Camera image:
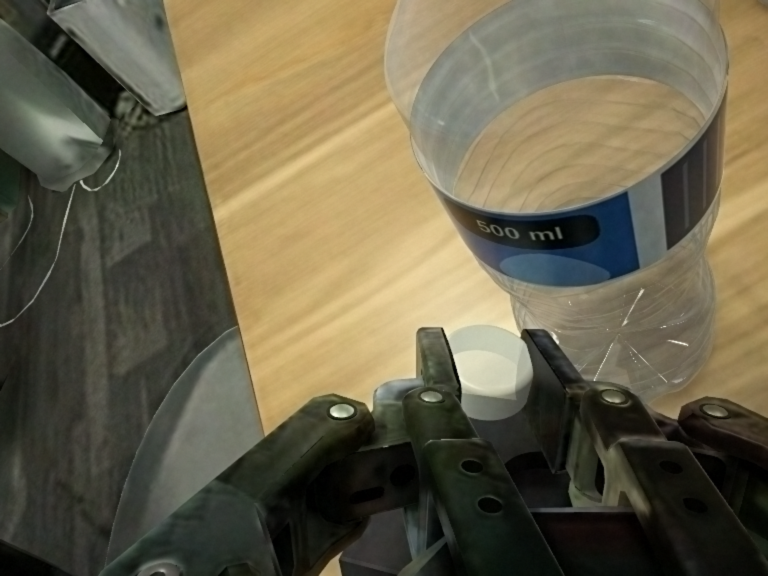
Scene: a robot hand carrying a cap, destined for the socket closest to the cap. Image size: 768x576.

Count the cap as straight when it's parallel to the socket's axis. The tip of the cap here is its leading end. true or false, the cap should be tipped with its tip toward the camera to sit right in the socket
true
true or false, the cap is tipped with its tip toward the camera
false
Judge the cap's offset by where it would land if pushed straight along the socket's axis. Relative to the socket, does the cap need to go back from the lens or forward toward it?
Forward toward the lens, 1.7 mm.
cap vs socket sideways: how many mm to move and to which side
16.0 mm, right
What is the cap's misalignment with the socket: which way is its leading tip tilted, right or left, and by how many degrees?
Left, 10 degrees
